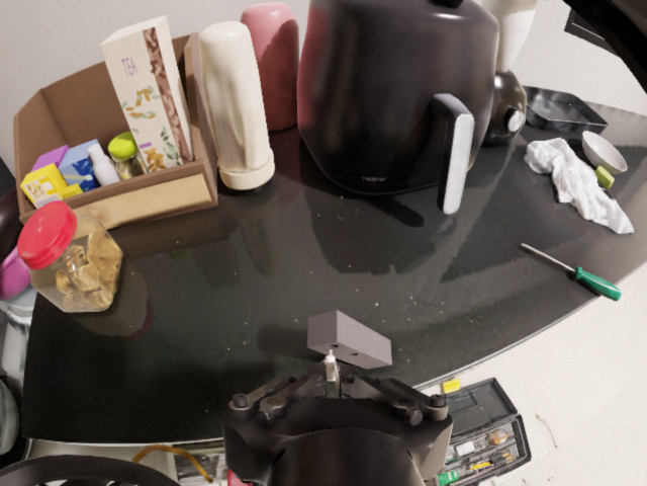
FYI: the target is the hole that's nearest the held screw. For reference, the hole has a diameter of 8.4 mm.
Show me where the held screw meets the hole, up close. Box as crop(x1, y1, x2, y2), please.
crop(270, 300, 380, 410)
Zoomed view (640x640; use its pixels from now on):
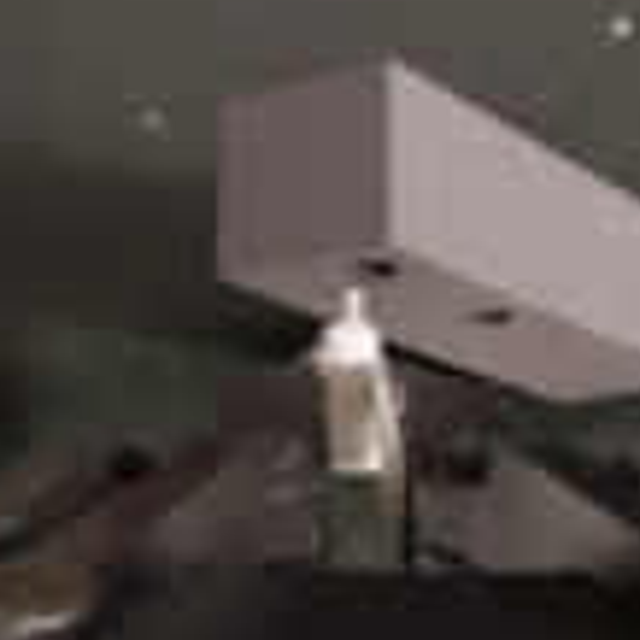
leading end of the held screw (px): [348, 289]
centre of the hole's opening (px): [365, 269]
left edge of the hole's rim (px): [332, 269]
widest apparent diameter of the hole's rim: 66 px
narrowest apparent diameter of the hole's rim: 19 px
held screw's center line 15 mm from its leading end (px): [347, 404]
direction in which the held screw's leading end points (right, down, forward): [0.01, -0.89, 0.46]
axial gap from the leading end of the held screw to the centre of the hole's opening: 2.7 mm
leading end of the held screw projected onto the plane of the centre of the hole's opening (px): [349, 269]
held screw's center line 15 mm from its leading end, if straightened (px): [347, 402]
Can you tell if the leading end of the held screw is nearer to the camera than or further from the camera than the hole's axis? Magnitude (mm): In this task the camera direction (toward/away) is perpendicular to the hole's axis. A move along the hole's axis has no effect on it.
Unclear from this view: probably between 3.0 mm nearer and 8.0 mm further. A closer look or another angle would help.
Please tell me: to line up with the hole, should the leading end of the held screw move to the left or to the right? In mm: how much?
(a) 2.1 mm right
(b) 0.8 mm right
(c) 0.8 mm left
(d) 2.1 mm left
a
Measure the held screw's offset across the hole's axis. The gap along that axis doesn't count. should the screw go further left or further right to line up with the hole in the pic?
further right
